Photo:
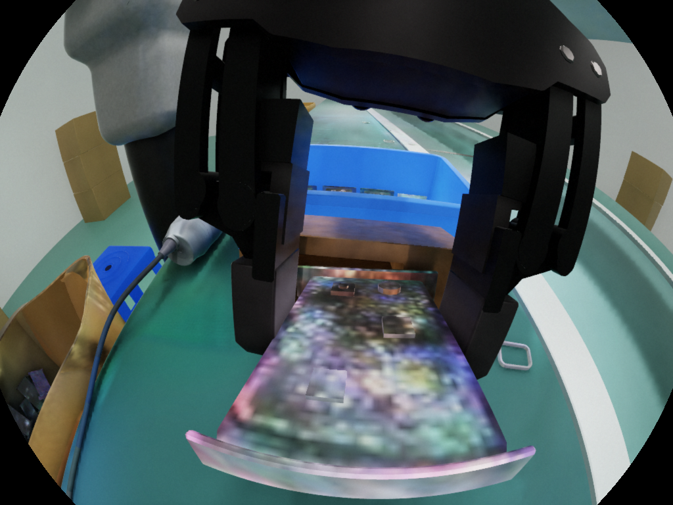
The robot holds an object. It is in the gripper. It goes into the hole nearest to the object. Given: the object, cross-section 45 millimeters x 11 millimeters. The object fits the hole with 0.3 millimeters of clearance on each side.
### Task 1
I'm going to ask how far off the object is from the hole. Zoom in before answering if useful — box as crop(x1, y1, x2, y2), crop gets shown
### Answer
crop(190, 165, 530, 505)
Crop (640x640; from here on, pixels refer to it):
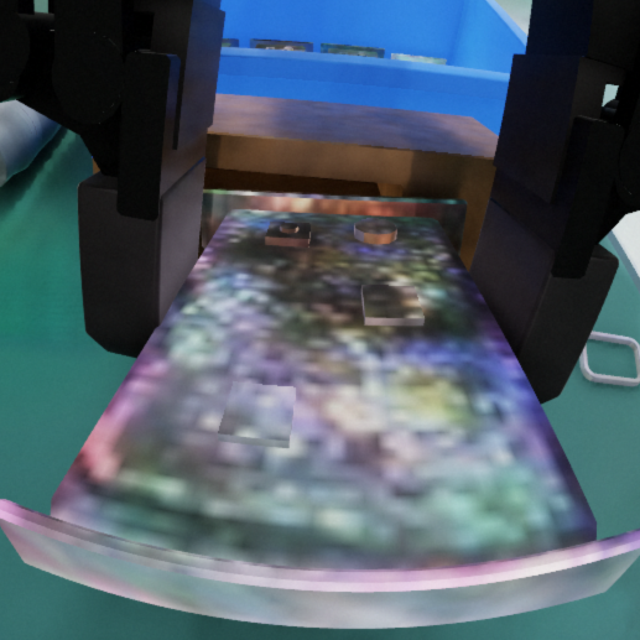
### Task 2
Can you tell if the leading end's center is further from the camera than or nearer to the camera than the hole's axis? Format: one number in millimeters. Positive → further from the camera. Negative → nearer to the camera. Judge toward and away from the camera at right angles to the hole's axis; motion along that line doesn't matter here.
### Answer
0.2
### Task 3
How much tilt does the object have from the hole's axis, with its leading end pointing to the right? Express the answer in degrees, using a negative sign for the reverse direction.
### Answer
1
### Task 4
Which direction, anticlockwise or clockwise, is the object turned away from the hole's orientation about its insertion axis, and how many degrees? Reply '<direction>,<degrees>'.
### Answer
anticlockwise,3
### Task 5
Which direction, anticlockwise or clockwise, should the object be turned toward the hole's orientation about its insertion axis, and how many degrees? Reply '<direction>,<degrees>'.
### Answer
clockwise,3
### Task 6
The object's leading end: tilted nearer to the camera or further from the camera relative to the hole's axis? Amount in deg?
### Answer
further, 4°
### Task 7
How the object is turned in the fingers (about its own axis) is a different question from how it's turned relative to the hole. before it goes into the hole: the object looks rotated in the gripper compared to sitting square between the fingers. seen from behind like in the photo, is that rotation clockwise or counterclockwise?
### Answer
counterclockwise
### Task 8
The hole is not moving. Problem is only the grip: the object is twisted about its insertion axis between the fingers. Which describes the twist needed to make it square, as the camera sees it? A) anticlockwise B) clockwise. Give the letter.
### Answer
B
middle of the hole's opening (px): [272, 204]
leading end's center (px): [332, 224]
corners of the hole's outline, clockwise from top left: [150, 162], [403, 185], [393, 244], [152, 219]
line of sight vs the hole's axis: 23°
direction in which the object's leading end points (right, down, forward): [0.11, -0.23, 0.97]
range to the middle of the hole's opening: 8.5 cm
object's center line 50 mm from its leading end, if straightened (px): [334, 482]
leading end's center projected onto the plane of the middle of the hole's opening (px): [332, 212]
